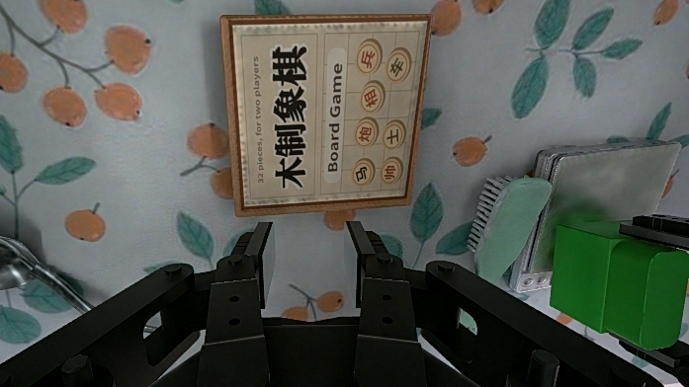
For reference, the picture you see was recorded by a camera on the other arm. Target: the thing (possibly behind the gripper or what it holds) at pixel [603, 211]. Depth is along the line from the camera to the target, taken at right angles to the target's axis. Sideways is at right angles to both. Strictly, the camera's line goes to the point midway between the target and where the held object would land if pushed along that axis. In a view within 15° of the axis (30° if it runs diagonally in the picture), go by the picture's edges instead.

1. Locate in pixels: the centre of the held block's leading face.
(589, 262)
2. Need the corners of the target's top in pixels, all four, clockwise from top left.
(557, 156), (684, 141), (640, 257), (529, 275)
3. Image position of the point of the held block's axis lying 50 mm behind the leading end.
(670, 291)
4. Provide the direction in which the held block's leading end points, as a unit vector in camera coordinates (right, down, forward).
[-0.16, -0.14, 0.98]
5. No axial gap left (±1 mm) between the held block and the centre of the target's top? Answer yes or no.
No
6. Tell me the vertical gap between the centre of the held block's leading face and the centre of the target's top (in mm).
14.5 mm
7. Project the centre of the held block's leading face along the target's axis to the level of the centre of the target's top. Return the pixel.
(572, 252)
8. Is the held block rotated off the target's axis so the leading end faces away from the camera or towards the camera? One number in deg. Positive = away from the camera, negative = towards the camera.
7
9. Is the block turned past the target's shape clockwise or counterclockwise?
clockwise
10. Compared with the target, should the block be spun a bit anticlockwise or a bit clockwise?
anticlockwise
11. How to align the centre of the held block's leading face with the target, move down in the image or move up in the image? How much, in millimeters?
Up, 36.6 mm
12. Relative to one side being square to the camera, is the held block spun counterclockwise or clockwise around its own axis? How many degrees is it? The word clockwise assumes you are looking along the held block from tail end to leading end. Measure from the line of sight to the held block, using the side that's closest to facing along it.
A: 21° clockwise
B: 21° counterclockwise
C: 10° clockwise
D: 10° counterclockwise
B
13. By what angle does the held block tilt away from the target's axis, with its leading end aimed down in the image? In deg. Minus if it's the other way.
12
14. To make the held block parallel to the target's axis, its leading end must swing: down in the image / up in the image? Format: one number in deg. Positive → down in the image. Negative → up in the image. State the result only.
-12
